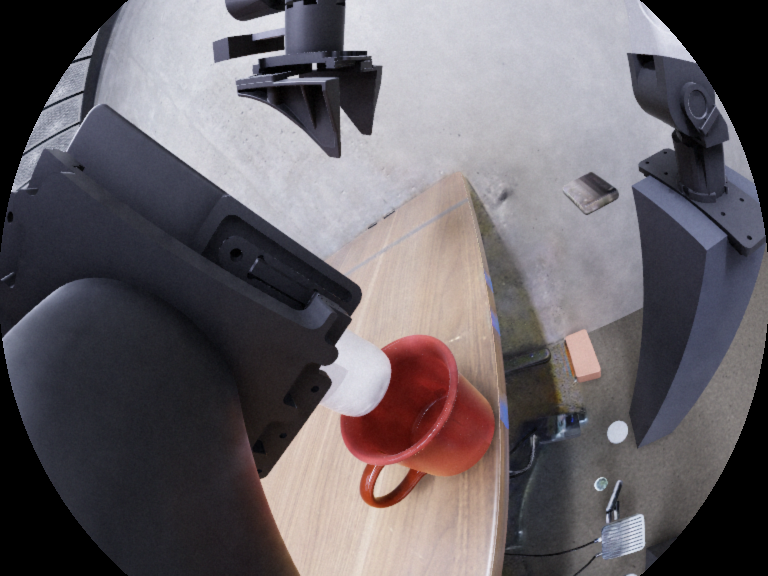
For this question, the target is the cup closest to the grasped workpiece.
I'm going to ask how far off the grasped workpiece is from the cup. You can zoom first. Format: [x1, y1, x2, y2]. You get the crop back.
[290, 240, 520, 470]
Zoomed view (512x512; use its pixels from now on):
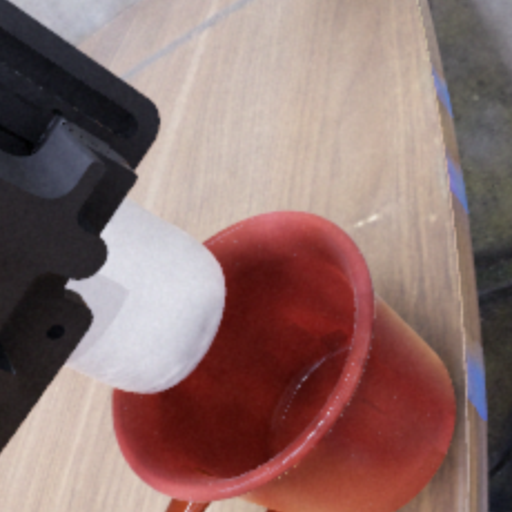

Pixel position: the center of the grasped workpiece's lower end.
(181, 325)

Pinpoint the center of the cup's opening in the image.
(222, 341)

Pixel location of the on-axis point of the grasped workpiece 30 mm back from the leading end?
(96, 282)

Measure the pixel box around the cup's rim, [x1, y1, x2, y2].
[117, 218, 353, 485]

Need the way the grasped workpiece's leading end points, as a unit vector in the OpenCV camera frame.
[0.75, 0.55, 0.37]

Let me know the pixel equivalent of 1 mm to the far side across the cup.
2.3

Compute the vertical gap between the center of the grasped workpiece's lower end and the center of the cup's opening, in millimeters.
7.0 mm

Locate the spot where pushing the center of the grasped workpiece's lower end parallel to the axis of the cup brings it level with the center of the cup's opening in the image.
(196, 336)

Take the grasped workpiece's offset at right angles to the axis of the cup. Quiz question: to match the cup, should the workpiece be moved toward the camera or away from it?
Toward it

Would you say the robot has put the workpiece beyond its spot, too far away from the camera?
Yes

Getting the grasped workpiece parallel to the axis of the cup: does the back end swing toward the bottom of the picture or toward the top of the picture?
Up

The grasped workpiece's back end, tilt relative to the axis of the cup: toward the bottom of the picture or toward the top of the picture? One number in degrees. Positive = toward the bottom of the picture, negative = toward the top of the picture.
+7

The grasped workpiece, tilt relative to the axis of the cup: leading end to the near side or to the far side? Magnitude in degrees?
Near side, 6 deg
